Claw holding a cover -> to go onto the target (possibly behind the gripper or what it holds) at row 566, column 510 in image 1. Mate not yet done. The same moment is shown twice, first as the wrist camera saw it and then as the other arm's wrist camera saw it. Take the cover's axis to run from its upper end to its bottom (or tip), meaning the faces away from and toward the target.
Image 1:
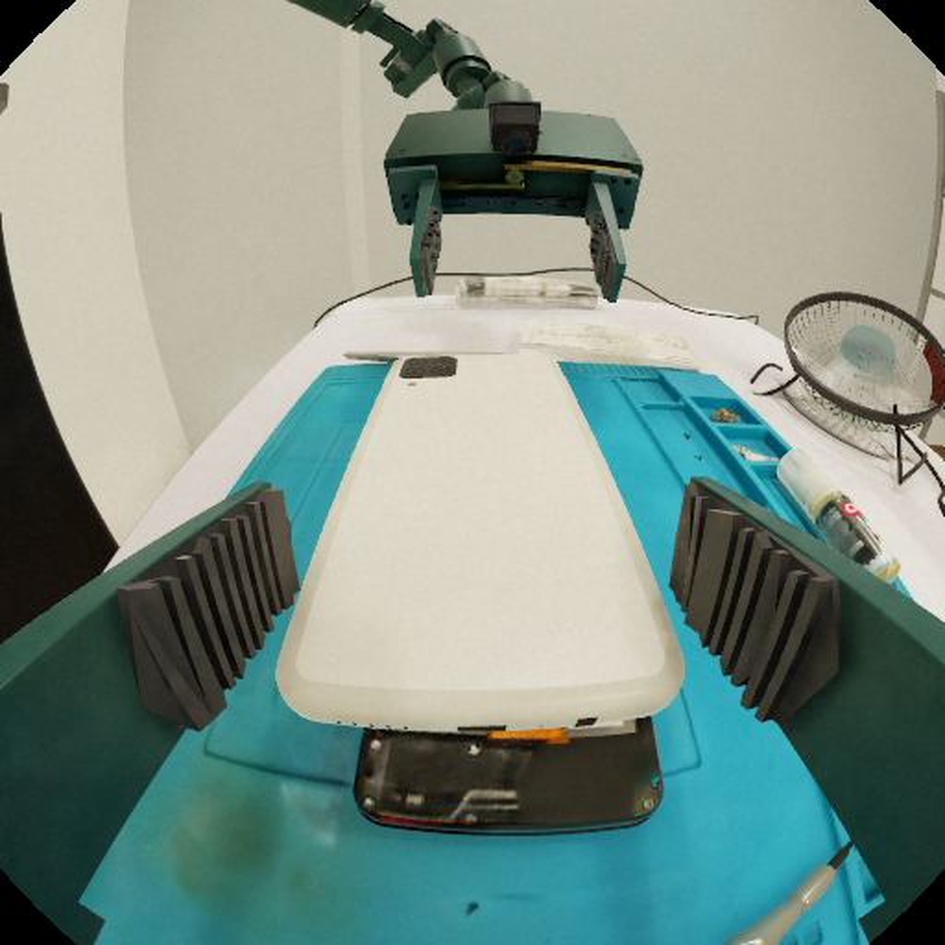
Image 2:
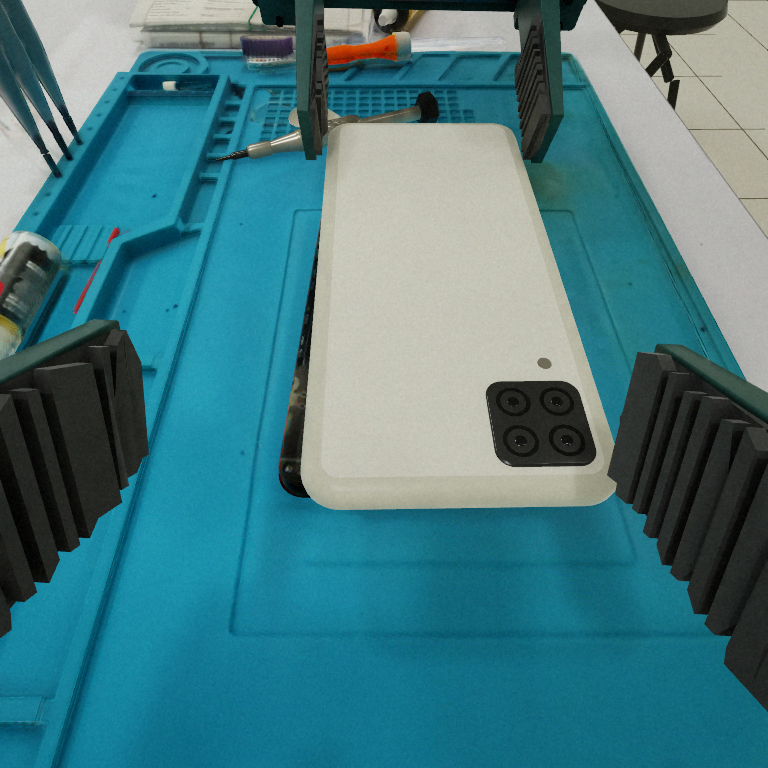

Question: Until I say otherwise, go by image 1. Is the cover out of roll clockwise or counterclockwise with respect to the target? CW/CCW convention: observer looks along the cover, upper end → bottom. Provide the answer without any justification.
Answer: Counterclockwise

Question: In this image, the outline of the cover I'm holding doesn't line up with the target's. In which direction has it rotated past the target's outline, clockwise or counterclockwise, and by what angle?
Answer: Counterclockwise, 3°.

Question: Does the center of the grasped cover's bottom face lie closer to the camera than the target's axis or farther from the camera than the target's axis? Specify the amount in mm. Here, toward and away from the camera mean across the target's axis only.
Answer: 15.5 mm farther

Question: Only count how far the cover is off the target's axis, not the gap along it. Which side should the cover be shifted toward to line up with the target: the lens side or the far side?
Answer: the lens side
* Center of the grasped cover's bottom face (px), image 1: [476, 464]
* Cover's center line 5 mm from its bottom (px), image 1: [476, 451]
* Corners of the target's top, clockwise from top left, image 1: [430, 437], [583, 440], [670, 814], [344, 813]
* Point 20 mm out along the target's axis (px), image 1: [513, 521]
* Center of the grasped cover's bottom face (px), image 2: [435, 270]
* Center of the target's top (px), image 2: [398, 297]
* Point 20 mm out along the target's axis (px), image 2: [400, 259]
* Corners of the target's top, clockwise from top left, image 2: [326, 177], [476, 181], [514, 493], [273, 484]
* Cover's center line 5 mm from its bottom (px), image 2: [436, 258]
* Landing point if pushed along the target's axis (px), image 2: [427, 328]
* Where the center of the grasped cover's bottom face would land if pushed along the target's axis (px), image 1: [477, 533]

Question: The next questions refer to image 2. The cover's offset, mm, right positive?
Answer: 12.5 mm

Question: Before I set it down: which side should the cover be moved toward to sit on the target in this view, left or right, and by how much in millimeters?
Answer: Left, 12.5 millimeters
